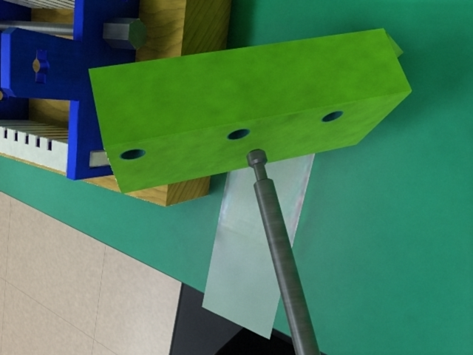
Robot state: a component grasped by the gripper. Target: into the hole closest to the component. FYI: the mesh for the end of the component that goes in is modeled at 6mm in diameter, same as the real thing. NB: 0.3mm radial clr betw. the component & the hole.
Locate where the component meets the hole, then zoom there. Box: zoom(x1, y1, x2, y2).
zoom(180, 110, 340, 270)
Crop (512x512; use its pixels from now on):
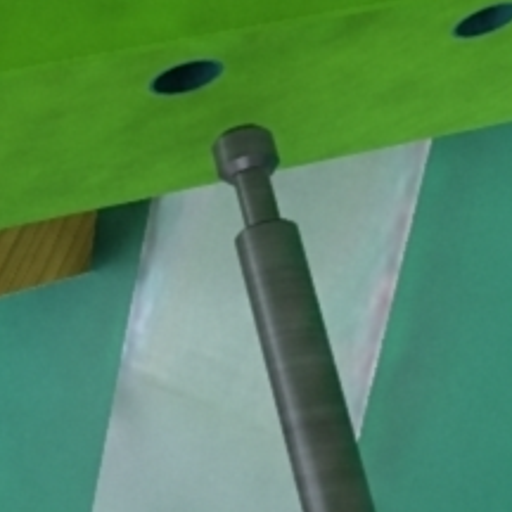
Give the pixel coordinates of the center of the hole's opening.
(186, 77)
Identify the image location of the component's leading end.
(240, 135)
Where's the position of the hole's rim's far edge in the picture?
(190, 90)
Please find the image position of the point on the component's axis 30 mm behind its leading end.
(321, 445)
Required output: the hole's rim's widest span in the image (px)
69 px
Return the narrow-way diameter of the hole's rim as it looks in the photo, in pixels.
26 px
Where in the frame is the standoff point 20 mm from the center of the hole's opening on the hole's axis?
(245, 273)
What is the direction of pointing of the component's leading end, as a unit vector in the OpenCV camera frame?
[-0.21, -0.91, 0.37]
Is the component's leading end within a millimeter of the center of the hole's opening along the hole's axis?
no
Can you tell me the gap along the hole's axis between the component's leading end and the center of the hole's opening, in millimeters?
7.1 mm
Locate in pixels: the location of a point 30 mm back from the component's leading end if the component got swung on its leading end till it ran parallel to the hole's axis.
(336, 445)
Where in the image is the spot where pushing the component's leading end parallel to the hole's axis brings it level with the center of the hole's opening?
(219, 67)
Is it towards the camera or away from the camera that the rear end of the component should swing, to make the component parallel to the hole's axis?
away
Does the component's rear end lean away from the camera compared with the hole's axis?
no
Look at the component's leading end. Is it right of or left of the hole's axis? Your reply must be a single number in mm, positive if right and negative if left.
3.3
